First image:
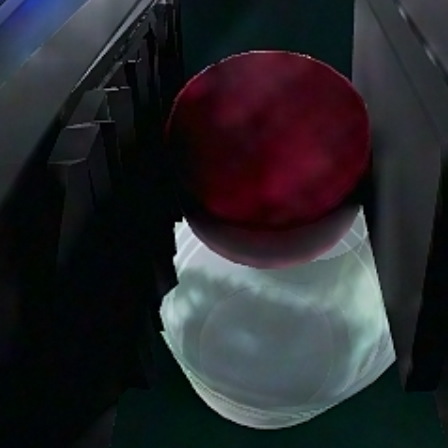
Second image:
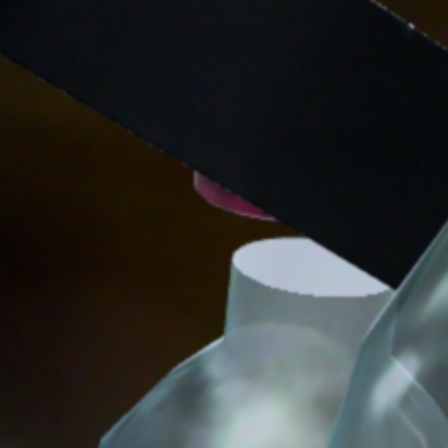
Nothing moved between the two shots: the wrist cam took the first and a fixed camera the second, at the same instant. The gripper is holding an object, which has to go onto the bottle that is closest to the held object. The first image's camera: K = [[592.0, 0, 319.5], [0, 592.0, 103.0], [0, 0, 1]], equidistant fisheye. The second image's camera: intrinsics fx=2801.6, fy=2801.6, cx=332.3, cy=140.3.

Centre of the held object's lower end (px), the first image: [270, 183]
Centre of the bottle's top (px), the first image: [307, 191]
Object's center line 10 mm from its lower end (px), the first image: [268, 146]
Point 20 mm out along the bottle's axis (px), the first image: [324, 119]
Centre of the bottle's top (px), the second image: [317, 266]
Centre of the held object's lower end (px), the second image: [289, 200]
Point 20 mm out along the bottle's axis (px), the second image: [334, 119]
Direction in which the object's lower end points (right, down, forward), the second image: [-0.10, 0.97, 0.22]
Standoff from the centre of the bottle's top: 7.1 mm
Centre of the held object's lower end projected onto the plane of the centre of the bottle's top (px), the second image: [284, 251]
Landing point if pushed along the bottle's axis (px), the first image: [268, 205]
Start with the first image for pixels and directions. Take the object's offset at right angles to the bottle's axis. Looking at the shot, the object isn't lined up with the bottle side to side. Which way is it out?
Left
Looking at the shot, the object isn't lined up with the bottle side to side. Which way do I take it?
Right
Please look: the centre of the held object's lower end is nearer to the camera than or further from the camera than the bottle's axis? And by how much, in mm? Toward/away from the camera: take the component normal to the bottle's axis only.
Nearer, 3.4 mm
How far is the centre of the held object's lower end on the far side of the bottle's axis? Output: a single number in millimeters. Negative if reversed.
-3.4
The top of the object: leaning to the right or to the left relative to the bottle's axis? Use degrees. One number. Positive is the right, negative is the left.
-4
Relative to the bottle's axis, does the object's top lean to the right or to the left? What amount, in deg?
Left, 4 degrees
